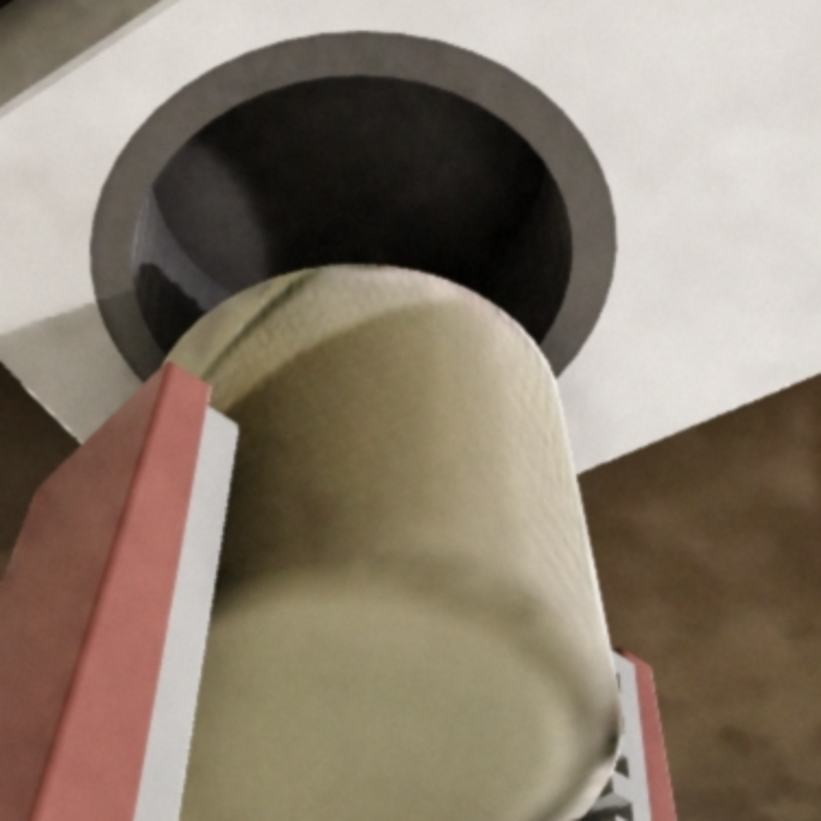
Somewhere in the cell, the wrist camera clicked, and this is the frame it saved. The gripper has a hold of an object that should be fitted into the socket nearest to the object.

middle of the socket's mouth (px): (349, 275)
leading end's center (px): (351, 430)
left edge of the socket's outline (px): (133, 284)
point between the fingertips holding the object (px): (351, 590)
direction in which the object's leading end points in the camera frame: [0.06, -0.66, 0.75]
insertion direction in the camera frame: [0.05, -0.71, 0.71]
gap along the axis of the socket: 5.6 mm
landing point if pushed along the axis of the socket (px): (350, 391)

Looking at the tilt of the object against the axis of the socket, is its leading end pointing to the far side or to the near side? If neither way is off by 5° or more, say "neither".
neither

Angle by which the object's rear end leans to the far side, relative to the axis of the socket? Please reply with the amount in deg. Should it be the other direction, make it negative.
-3

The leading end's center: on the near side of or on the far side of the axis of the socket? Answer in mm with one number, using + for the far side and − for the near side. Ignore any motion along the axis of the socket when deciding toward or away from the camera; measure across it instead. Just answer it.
13.5

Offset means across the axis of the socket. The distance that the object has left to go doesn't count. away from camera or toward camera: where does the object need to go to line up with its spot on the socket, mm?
toward camera, 13.5 mm

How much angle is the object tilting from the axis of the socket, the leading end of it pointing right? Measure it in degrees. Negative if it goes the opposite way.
0
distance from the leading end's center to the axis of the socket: 13.6 mm
